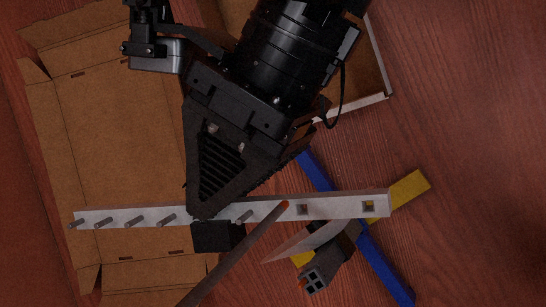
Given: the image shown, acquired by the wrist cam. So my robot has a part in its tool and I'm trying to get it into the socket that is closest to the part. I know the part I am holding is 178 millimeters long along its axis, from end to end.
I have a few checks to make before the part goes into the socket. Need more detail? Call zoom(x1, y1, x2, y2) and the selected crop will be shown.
zoom(240, 150, 340, 250)
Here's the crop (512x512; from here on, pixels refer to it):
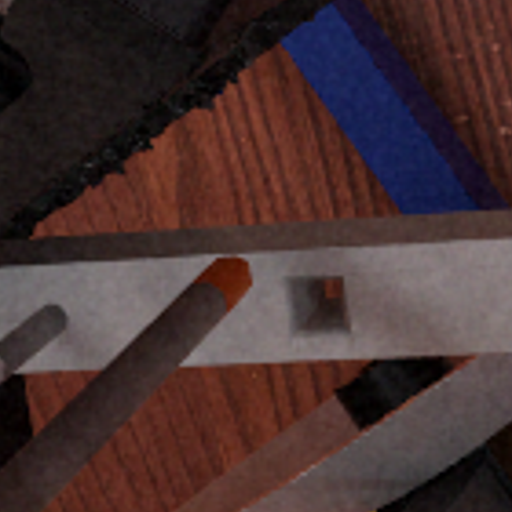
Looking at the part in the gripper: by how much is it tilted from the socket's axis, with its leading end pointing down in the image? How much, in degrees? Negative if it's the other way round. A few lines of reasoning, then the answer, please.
Leading end at [239, 267]
50 mm back along its center line: [93, 416]
If it were straight, that would be at [84, 403]
The difference has a component of 12.5 px down in the image
At about 10.08 px/mm, that's 12.5 / 10.08 = 1.2 mm
Its back end leans asin(1.2 / 50) = 1° that way, so its leading end points up in the image
So: -1
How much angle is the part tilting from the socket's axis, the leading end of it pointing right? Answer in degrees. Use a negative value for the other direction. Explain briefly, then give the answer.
Leading end at [239, 267]
50 mm back along its center line: [93, 416]
If it were straight, that would be at [84, 403]
The difference has a component of 8.6 px right
At about 10.0 px/mm, that's 8.6 / 10.0 = 0.9 mm
Its back end leans asin(0.9 / 50) = 1° that way, so its leading end points left
So: -1
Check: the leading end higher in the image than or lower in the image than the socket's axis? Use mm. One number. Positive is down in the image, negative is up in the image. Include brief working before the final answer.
Leading end at [239, 267], socket at [317, 306]
Gap along the axis ≈ 14.6 mm
Pushed straight in, it lands at [275, 236]
Its miss has a component of 66.4 px up in the image
Scale that way ≈ 8.11 px/mm
Offset = 66.4 / 8.11 = 8.2 mm
So: -8.2
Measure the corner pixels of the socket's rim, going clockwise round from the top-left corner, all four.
[287, 282], [339, 278], [346, 330], [295, 333]
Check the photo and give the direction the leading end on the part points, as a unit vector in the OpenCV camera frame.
[0.30, -0.19, 0.93]
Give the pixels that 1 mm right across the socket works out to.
8.2
